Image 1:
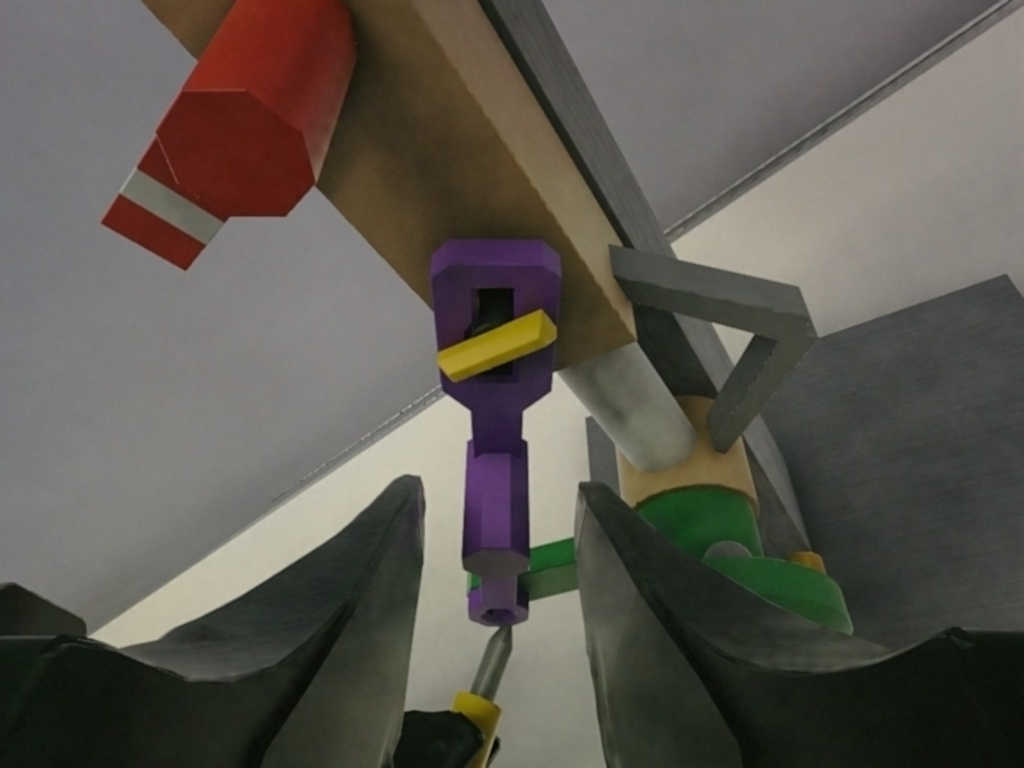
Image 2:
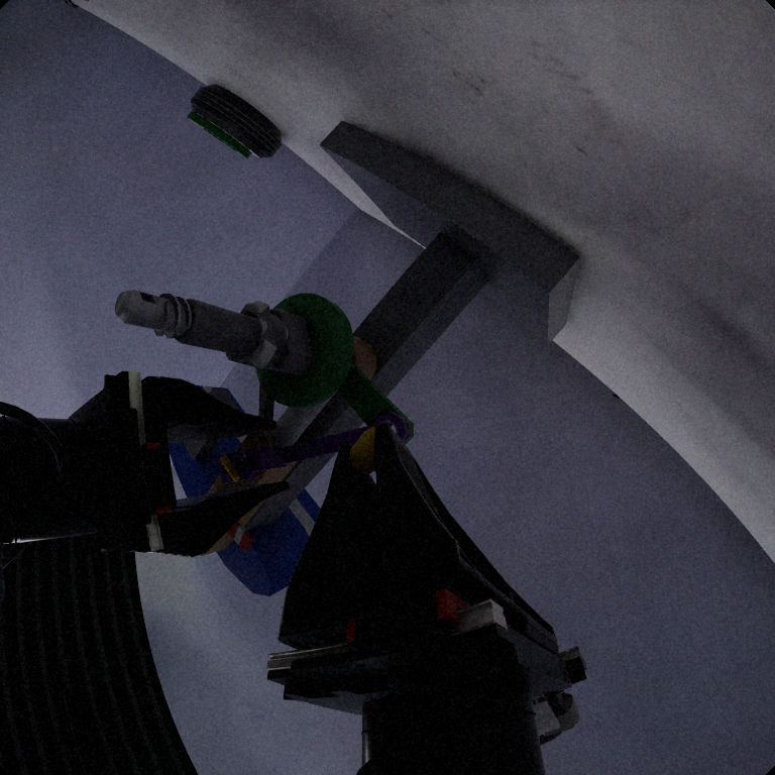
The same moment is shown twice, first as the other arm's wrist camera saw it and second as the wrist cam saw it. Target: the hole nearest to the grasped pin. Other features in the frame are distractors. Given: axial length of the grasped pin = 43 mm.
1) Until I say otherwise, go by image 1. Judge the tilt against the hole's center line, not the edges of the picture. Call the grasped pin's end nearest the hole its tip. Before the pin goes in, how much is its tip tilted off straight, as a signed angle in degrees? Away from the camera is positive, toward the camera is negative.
-6.6°
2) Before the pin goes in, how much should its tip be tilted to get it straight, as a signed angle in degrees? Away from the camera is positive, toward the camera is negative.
+6.6°
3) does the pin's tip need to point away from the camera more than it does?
yes
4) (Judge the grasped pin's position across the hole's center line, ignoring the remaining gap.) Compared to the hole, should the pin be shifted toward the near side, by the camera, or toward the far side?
Toward the near side, 1 mm.
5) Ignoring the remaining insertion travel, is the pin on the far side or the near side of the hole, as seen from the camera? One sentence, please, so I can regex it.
It is on the far side.
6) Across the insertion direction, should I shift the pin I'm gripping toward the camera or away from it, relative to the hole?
I should shift it toward the camera.
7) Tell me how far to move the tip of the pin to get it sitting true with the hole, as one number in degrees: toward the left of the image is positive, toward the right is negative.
20.8°
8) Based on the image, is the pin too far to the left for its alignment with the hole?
No
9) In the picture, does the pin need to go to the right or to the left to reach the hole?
It needs to go to the left.
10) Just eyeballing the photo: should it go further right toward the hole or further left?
It should go further left.
